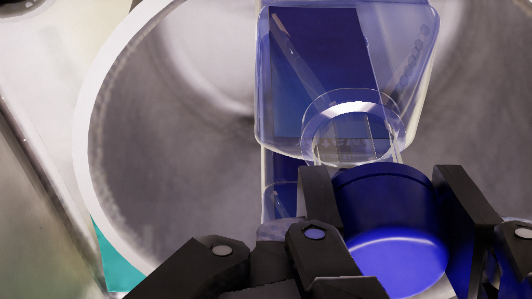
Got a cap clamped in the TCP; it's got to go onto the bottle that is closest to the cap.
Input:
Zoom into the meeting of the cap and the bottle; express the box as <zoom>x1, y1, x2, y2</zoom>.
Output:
<zoom>290, 109, 480, 299</zoom>
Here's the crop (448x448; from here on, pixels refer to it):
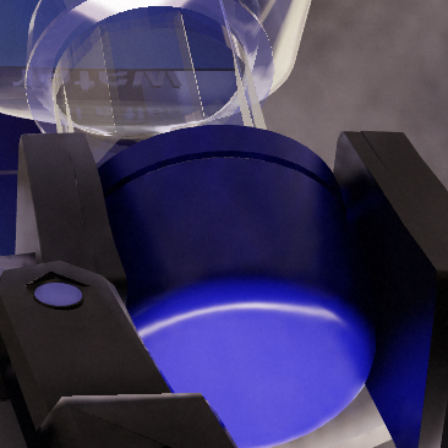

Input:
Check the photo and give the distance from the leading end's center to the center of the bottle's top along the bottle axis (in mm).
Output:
5.2

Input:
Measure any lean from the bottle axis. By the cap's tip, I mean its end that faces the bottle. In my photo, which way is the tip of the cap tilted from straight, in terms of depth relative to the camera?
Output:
Toward the camera

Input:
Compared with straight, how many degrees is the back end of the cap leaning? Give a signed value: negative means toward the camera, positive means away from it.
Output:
+2°

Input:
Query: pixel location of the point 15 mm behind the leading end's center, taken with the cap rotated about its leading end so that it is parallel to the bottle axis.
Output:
(224, 322)

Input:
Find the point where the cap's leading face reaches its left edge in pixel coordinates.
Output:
(69, 245)

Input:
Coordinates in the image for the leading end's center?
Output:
(203, 222)

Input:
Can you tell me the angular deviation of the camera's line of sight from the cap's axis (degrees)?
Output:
49

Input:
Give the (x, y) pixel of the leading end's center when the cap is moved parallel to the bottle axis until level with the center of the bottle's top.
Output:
(197, 191)

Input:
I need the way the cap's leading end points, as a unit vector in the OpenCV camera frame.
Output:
[-0.01, -0.68, 0.73]

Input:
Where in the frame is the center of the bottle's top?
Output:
(171, 196)

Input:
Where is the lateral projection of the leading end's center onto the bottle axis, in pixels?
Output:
(177, 227)
